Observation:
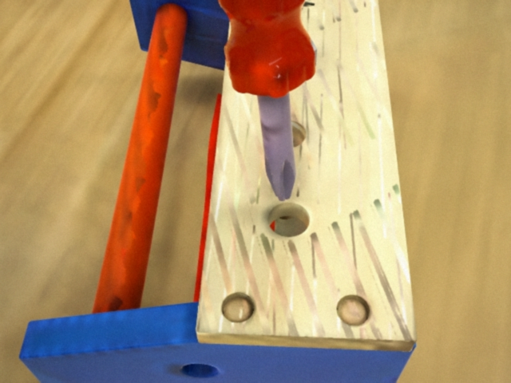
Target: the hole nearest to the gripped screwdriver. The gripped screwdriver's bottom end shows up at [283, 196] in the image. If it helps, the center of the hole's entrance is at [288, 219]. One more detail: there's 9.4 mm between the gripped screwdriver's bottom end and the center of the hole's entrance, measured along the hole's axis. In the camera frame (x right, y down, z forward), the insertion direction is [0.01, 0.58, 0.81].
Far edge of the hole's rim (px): [289, 202]
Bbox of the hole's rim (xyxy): [268, 202, 309, 236]
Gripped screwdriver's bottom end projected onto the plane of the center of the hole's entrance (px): [282, 211]
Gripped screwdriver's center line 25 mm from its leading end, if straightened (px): [285, 151]
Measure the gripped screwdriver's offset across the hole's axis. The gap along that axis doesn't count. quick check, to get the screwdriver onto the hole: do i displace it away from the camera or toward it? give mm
toward the camera, 2.9 mm
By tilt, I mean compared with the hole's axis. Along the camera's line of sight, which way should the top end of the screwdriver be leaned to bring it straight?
Toward the camera
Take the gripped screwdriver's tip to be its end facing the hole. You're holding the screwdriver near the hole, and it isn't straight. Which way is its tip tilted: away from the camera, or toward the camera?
toward
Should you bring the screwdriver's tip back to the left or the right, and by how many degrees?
The left, 5°
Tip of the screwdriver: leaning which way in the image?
Right
